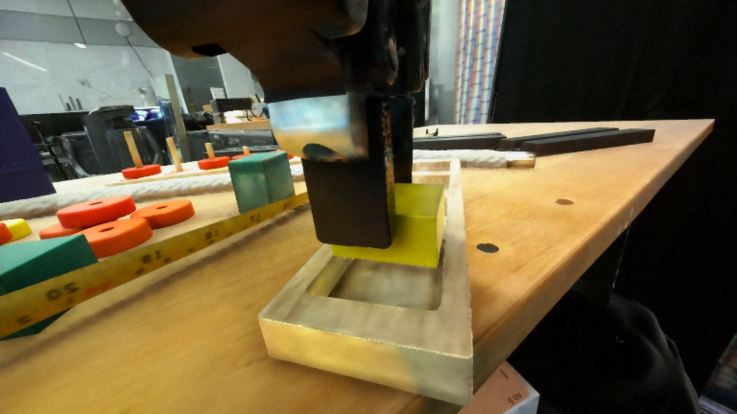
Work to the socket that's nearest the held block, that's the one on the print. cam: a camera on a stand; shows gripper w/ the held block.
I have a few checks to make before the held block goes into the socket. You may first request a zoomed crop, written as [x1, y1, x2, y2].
[230, 130, 500, 400]
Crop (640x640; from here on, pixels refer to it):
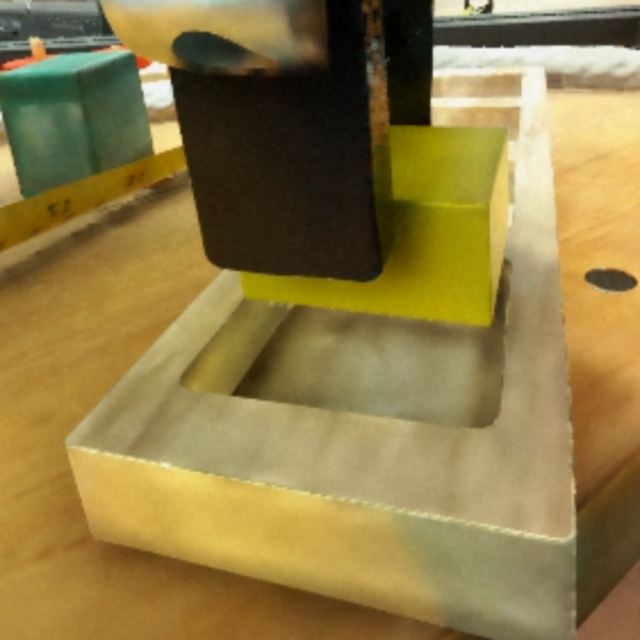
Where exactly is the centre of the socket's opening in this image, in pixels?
(364,314)
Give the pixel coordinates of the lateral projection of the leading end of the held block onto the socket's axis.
(361,276)
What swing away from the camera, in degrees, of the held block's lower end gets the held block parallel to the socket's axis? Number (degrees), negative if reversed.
-2
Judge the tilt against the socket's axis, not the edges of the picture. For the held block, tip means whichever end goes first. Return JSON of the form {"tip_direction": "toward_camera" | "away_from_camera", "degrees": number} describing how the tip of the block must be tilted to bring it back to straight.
{"tip_direction": "toward_camera", "degrees": 2}
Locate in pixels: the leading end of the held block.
(385,259)
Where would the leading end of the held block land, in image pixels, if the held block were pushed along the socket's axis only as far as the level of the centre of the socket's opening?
(388,296)
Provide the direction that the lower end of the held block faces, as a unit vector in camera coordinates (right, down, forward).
[0.09, 0.92, 0.37]
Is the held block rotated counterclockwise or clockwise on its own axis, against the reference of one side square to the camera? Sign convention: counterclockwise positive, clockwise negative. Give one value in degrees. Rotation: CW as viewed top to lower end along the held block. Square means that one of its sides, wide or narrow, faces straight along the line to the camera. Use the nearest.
-16
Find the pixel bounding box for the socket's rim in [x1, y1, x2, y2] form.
[171, 245, 512, 436]
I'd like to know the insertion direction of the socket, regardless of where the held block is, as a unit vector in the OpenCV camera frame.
[0.09, 0.94, 0.34]
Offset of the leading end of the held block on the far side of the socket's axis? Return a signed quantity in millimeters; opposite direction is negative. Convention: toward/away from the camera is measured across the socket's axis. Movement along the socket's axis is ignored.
5
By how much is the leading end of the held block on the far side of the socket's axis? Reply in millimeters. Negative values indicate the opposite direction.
5
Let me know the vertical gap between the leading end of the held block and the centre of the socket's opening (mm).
6 mm
